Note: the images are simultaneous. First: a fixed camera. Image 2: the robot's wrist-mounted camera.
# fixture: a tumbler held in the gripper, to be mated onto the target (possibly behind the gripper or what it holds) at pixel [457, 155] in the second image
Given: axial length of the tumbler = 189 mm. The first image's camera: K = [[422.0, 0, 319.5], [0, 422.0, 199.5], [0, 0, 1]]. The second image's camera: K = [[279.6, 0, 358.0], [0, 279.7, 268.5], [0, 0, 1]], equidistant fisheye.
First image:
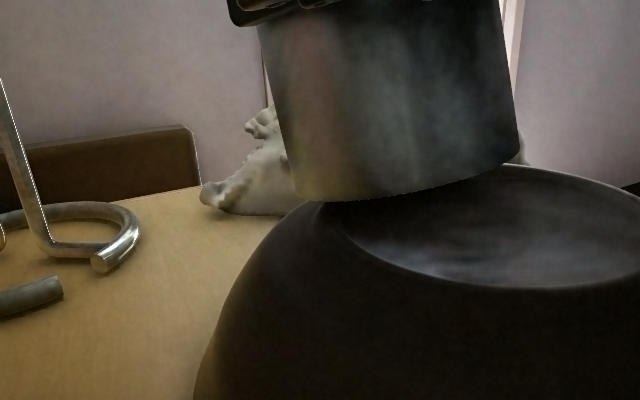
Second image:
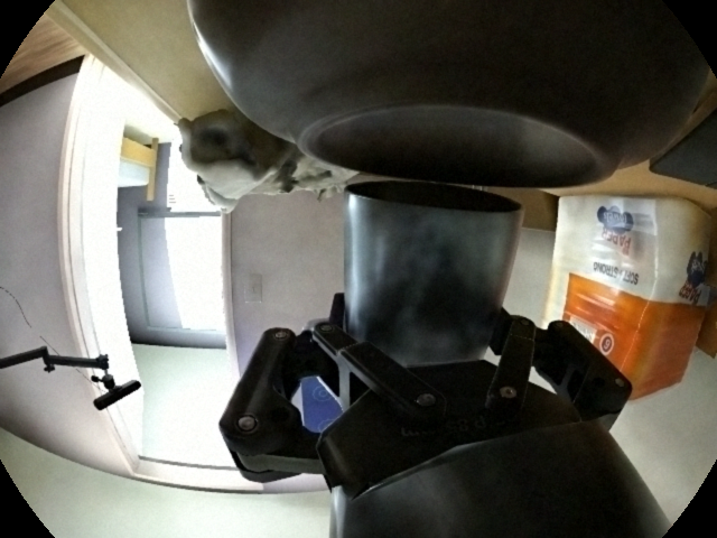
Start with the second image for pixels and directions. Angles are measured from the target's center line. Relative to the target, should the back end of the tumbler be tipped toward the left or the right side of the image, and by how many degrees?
Toward the right side, 2 degrees
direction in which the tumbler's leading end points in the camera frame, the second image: [0.02, -0.91, -0.41]
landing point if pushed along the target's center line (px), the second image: (436, 170)
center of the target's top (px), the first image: (479, 213)
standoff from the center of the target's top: 10 mm
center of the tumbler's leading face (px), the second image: (435, 191)
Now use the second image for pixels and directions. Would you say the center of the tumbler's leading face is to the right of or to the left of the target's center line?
left
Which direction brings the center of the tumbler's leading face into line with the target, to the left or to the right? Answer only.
right
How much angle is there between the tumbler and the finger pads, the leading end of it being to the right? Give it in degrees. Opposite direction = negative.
+1
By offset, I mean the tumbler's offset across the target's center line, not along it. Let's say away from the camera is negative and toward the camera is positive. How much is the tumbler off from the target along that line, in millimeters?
-31 mm
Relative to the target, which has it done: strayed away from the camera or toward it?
away
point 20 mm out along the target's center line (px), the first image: (485, 154)
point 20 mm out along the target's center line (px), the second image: (454, 214)
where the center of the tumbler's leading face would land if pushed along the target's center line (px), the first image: (401, 192)
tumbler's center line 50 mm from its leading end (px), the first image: (374, 28)
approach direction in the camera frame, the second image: [0.06, -0.98, -0.19]
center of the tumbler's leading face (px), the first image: (401, 168)
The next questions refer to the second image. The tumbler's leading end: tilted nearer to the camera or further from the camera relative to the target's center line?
nearer
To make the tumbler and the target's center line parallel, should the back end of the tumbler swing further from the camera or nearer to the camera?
nearer
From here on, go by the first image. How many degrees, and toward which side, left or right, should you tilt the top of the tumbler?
12 degrees, right
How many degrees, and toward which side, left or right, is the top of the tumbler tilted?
12 degrees, left
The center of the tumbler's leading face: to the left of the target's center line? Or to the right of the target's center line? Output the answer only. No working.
left
